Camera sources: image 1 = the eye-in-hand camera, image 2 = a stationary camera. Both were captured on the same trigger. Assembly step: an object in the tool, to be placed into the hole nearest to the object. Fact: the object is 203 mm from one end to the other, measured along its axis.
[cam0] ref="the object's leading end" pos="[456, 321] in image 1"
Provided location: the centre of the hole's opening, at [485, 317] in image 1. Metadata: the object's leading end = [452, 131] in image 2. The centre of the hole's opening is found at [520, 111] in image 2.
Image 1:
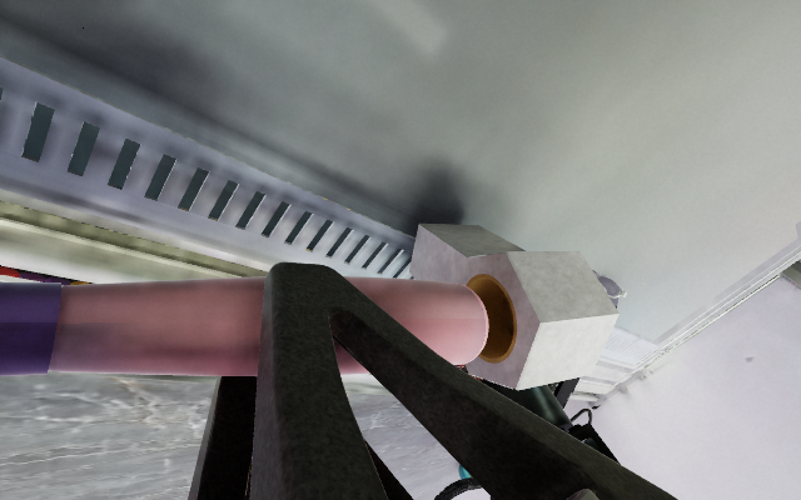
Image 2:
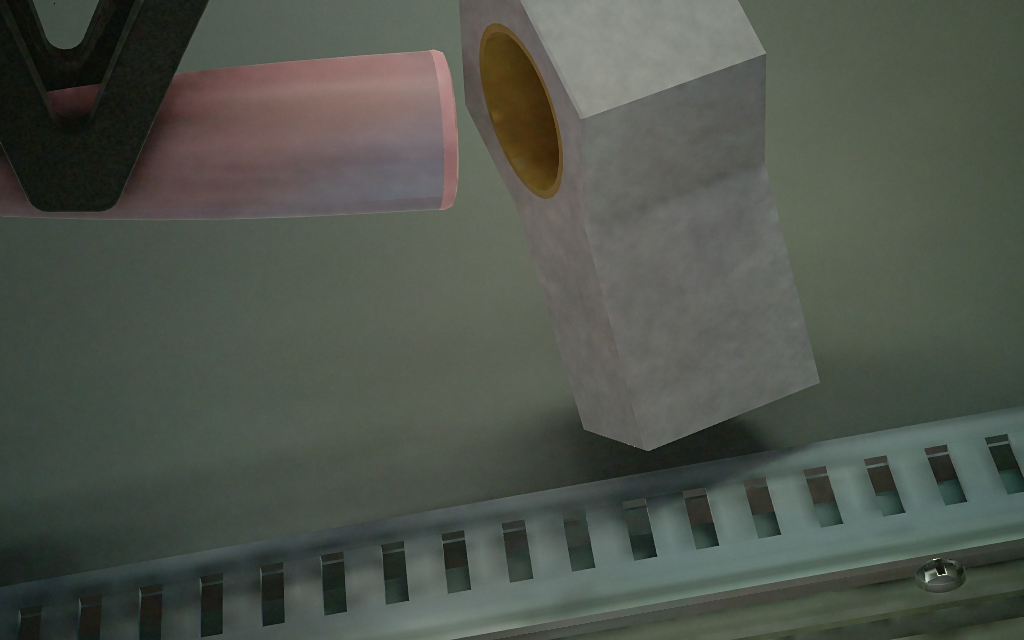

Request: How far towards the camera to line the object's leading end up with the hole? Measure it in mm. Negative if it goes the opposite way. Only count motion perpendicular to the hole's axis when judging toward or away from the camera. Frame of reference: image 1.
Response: -0.6
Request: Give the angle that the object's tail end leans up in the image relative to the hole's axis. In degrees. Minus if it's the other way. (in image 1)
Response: 0
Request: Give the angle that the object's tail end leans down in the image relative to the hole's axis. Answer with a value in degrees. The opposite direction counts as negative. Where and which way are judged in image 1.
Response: 0
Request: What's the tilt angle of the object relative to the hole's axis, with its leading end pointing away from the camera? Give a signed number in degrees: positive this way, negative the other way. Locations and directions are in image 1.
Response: 21
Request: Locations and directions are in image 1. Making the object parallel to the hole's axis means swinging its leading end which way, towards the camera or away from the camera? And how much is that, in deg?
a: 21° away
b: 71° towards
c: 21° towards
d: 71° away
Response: c
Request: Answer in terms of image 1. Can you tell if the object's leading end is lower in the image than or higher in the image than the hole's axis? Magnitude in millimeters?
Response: 0.3 mm lower
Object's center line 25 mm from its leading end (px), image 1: [408, 325]
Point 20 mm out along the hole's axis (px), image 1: [439, 322]
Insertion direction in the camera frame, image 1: [0.90, 0.00, 0.43]
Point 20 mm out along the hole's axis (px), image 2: [419, 147]
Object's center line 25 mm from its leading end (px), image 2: [309, 134]
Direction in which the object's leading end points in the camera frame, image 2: [0.98, -0.03, 0.17]
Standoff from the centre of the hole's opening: 13.2 mm
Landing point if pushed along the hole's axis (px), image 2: [519, 108]
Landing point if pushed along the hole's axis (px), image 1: [487, 318]
